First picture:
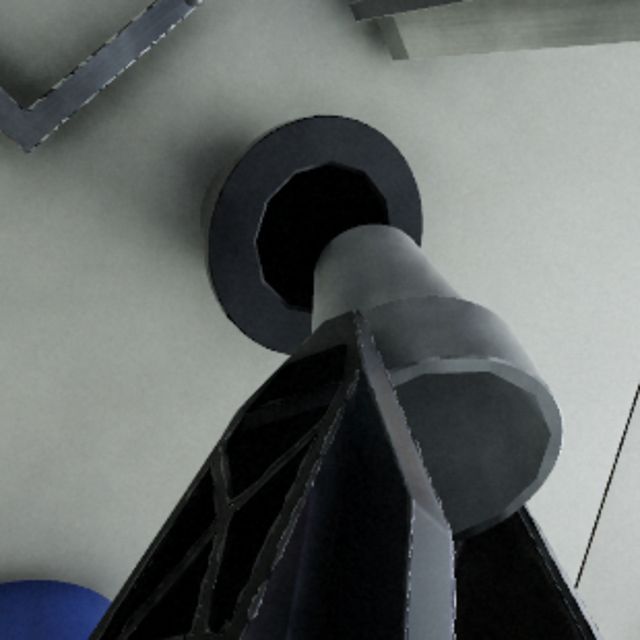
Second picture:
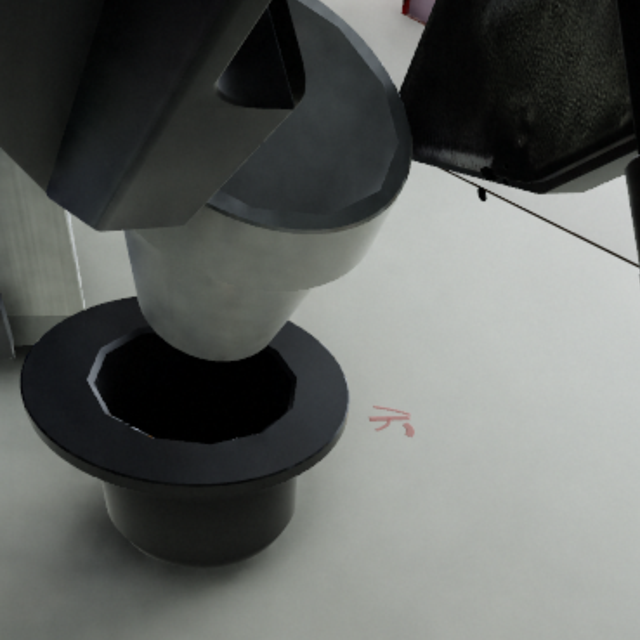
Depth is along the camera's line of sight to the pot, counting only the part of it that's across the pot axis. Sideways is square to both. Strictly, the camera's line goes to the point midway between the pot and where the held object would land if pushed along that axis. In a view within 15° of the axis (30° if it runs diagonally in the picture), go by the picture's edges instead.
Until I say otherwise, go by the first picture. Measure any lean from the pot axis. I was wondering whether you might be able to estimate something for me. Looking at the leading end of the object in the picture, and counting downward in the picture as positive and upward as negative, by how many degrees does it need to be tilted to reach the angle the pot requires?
+24°
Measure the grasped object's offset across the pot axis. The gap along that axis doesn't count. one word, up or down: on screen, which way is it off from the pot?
down
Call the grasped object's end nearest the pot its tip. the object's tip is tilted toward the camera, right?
no
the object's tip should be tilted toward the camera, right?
yes
